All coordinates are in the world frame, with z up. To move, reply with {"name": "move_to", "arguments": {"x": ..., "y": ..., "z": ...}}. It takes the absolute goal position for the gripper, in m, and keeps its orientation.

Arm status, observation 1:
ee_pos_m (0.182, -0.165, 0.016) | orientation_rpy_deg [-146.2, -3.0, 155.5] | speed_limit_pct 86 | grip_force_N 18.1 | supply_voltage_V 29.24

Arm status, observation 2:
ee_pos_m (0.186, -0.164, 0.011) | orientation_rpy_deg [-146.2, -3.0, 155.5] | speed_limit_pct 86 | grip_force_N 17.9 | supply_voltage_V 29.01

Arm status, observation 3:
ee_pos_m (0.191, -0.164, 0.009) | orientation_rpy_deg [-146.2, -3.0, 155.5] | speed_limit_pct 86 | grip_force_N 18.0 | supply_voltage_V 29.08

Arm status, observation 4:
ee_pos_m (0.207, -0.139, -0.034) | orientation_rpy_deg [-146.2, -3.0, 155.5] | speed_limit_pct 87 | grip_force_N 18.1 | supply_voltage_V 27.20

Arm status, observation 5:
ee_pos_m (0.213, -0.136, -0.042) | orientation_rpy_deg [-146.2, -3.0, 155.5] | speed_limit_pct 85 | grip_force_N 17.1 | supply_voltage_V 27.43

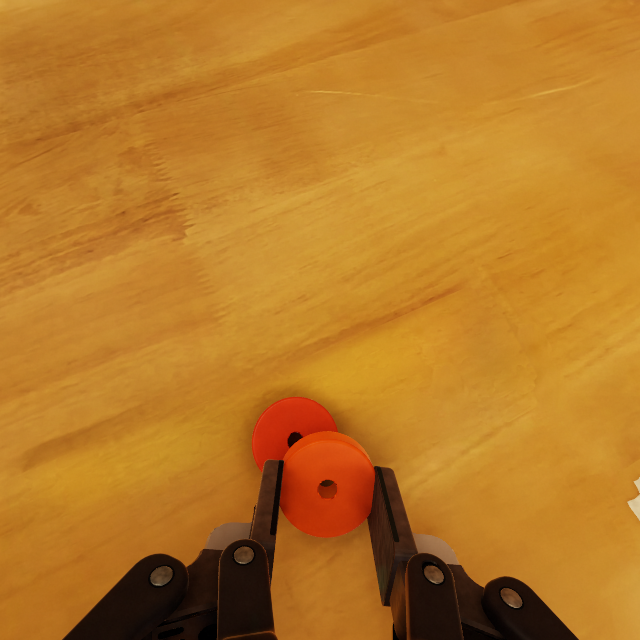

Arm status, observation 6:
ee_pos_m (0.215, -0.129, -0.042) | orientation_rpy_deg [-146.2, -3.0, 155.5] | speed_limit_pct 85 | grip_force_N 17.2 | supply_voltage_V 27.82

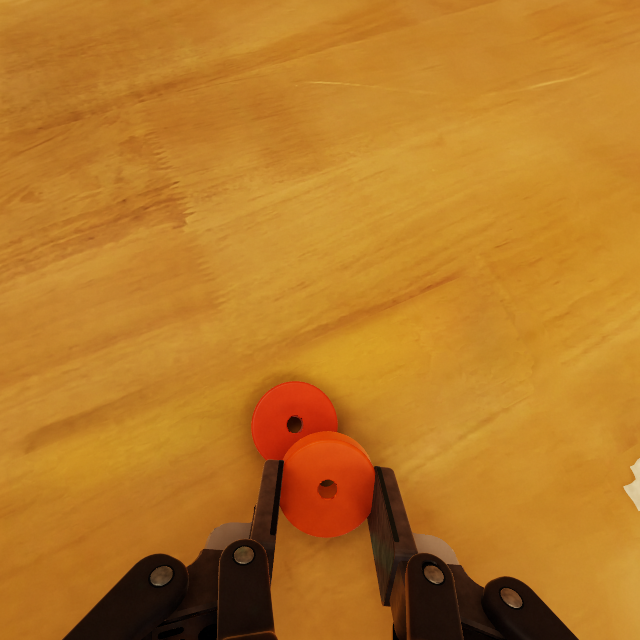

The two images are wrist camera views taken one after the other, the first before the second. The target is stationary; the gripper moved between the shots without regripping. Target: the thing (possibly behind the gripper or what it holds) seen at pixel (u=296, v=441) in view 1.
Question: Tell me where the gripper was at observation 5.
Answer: (0.213, -0.136, -0.042)
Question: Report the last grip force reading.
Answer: 17.2 N
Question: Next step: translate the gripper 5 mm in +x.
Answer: {"name": "move_to", "arguments": {"x": 0.220, "y": -0.129, "z": -0.042}}
